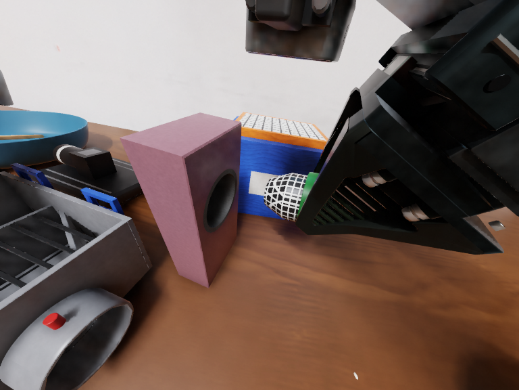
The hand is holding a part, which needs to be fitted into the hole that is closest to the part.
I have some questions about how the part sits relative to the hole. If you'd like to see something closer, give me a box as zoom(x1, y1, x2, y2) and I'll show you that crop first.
zoom(170, 130, 340, 300)
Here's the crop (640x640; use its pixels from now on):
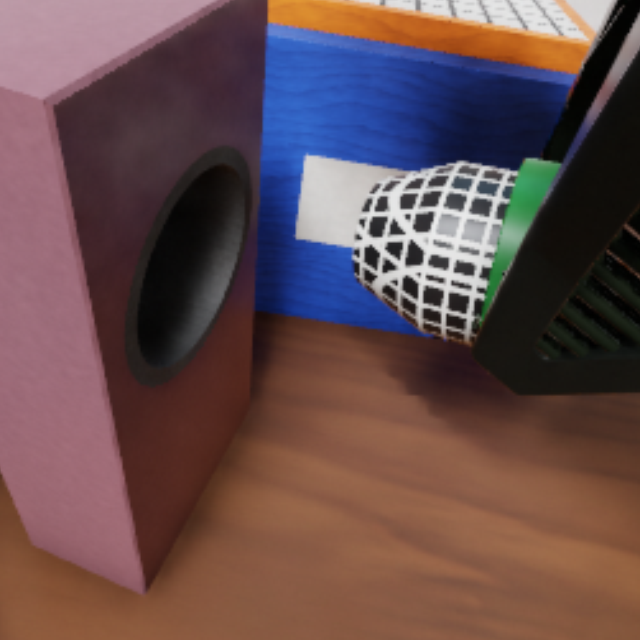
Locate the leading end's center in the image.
(372, 231)
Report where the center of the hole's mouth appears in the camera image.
(198, 266)
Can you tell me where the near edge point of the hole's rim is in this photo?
(149, 260)
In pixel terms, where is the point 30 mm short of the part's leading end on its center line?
(502, 261)
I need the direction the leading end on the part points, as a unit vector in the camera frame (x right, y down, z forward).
[-0.91, -0.22, 0.34]
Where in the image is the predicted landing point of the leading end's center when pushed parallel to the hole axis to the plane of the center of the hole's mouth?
(253, 194)
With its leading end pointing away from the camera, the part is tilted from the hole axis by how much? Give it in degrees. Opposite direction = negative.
9
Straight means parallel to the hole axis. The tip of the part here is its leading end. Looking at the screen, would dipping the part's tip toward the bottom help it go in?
No
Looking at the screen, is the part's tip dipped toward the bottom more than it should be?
Yes
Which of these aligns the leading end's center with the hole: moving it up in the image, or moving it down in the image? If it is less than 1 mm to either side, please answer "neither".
down
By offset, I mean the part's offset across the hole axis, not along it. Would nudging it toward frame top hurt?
Yes
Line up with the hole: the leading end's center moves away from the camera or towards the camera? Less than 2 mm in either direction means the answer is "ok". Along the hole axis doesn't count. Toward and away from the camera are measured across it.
towards
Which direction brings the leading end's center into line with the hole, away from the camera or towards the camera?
towards
